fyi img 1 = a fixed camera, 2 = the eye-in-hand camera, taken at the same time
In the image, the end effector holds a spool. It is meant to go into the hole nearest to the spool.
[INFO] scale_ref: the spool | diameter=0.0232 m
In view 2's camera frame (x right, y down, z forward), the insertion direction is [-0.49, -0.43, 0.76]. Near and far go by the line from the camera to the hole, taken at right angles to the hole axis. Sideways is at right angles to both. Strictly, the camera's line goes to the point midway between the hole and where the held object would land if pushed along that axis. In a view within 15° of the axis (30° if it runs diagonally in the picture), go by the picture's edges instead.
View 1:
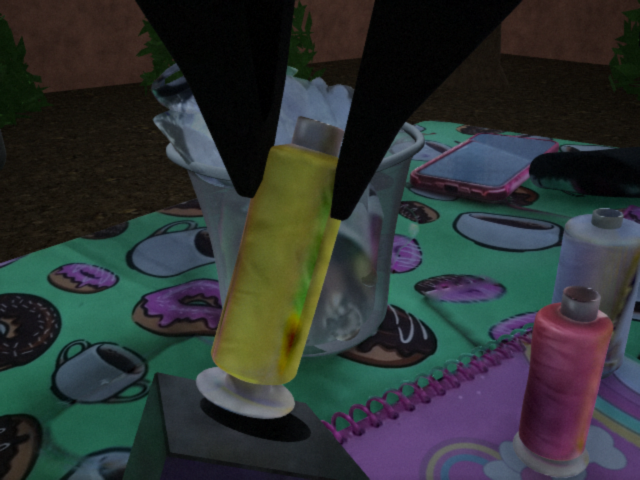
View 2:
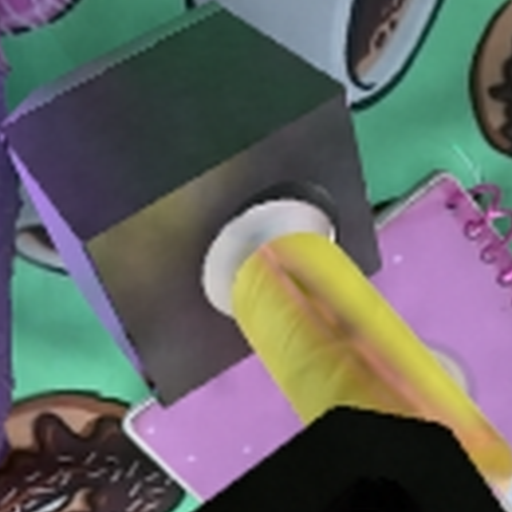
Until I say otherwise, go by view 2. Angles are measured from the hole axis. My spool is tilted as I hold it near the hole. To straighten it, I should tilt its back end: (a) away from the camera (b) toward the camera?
a

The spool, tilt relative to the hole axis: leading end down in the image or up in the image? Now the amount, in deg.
Up, 6°

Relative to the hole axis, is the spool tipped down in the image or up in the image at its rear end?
Down

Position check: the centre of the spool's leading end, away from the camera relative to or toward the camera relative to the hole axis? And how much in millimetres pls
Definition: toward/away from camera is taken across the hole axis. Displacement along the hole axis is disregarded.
Toward, 6.1 mm
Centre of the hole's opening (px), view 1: (255, 416)
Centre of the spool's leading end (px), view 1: (245, 393)
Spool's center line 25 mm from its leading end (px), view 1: (274, 290)
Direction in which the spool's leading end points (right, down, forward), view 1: [-0.28, 0.95, 0.13]
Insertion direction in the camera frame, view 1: [-0.29, 0.96, -0.02]
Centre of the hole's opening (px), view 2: (274, 252)
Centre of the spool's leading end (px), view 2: (268, 259)
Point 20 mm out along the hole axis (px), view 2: (343, 317)
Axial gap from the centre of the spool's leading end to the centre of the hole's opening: 5.8 mm
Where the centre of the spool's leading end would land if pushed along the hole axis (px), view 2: (250, 241)
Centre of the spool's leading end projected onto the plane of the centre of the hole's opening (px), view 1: (237, 418)
